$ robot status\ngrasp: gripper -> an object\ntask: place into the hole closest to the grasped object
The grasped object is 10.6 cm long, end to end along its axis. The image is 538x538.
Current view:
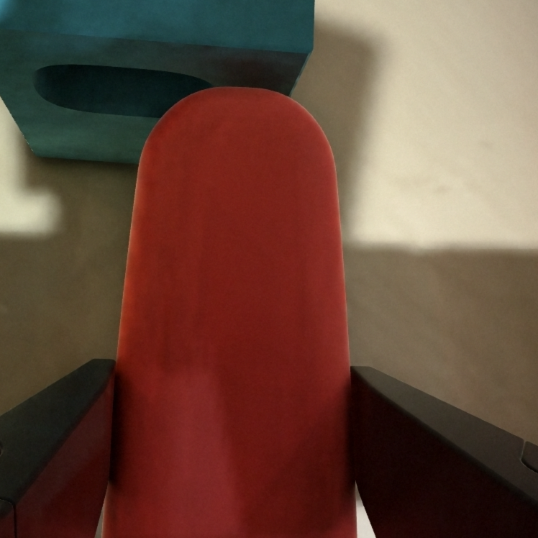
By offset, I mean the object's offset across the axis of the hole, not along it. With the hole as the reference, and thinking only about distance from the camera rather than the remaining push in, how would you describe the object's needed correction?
Further from the camera

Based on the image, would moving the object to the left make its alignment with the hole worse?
No

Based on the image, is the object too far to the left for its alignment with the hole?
No

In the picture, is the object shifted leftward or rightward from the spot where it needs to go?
It's shifted rightward.

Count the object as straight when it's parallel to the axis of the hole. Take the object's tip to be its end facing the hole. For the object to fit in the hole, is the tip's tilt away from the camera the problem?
No

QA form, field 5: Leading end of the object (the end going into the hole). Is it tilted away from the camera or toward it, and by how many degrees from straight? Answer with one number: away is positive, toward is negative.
-2.6°

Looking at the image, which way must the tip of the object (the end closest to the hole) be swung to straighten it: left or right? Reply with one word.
right

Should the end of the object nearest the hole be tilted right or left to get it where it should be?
right
